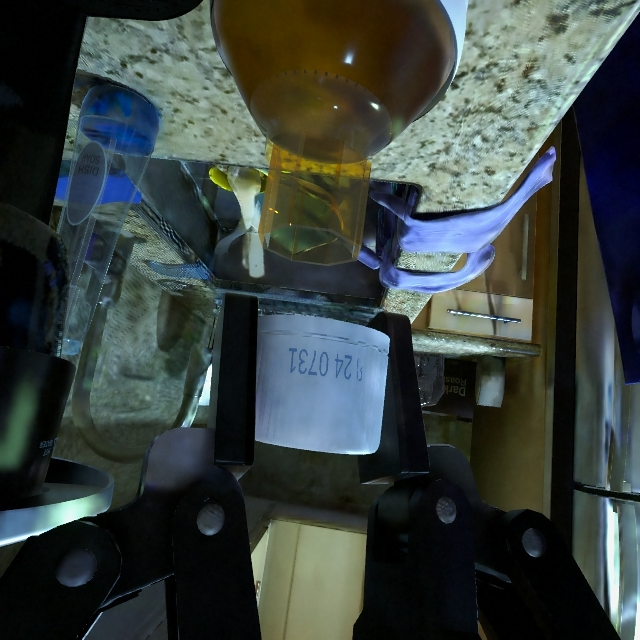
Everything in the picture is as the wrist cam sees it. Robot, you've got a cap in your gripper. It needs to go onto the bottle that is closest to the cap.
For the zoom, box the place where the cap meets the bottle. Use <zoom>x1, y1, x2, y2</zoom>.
<zoom>100, 150, 490, 540</zoom>
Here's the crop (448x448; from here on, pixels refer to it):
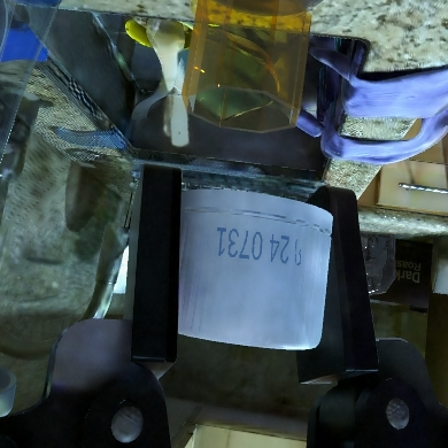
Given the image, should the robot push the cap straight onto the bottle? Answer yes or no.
No. Move the cap 5.6 mm to the left and 3.1 mm further from the camera. Then slide it straight on.
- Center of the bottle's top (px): [240, 111]
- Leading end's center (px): [254, 207]
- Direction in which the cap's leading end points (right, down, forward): [0.13, -0.97, 0.20]
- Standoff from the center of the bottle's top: 20.4 mm
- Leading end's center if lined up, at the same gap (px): [225, 206]
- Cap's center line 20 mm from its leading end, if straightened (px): [239, 311]
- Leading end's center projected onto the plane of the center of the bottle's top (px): [268, 110]
